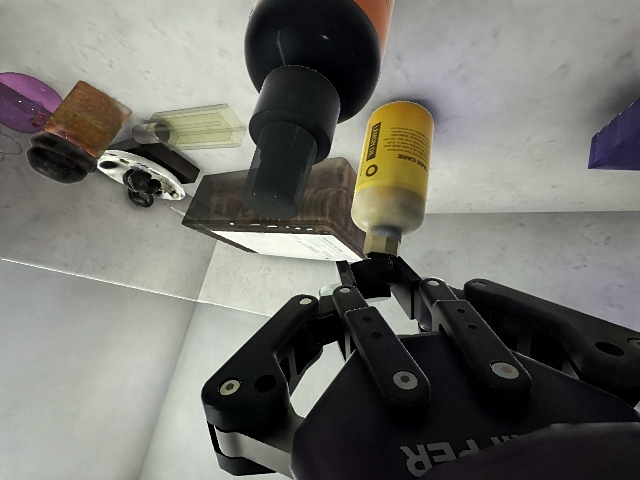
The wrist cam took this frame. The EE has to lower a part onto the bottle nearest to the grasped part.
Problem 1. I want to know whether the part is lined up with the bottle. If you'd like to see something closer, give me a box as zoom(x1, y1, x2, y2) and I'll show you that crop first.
zoom(320, 230, 420, 330)
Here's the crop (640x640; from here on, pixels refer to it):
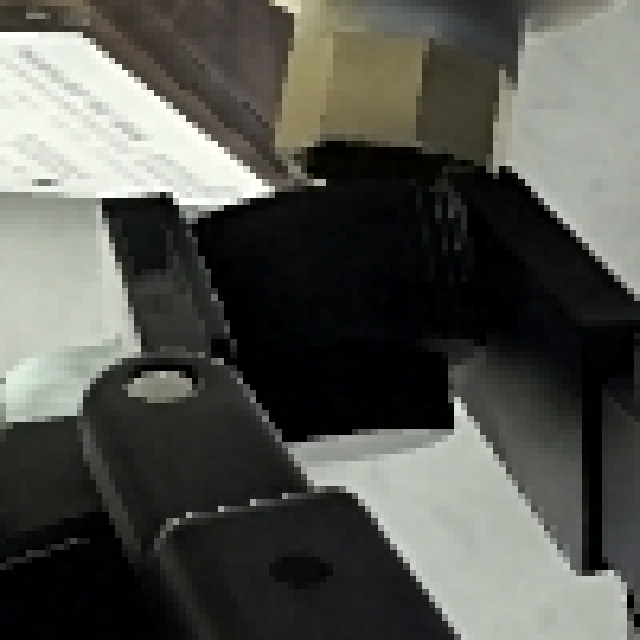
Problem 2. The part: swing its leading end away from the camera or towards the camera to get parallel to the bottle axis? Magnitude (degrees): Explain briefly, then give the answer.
If it were straight, the part would be seen about 76° from end-on
It's seen about 75° from end-on
Its back end leans 76 - 75 = 1° towards the camera, so its leading end points away from the camera
Answer: Towards, 1 degree
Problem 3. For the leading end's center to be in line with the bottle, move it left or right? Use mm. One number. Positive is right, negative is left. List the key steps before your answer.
Leading end at (312, 225), bottle at (386, 172)
Gap along the axis ≈ 8.0 mm
Pushed straight on, it lands at (324, 144)
Its miss has a component of 65.6 px left
Scale that way ≈ 10.68 px/mm
Offset = 65.6 / 10.68 = 6.1 mm
Answer: +6.1
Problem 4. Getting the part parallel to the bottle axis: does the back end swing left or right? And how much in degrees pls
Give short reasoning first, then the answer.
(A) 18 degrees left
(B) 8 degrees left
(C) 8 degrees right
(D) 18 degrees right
Leading end at (312, 225)
20 mm back along its center line: (349, 441)
If it were straight, that would be at (279, 439)
The difference has a component of 69.5 px right
At about 11.47 px/mm, that's 69.5 / 11.47 = 6.1 mm
Its back end leans asin(6.1 / 20) = 18° that way, so its leading end points left
Answer: A
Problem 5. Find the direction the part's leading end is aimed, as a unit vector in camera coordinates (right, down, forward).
[-0.10, -0.93, 0.36]
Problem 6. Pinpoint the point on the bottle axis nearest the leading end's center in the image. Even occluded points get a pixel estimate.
(375, 252)
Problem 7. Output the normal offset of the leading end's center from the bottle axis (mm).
8.8 mm
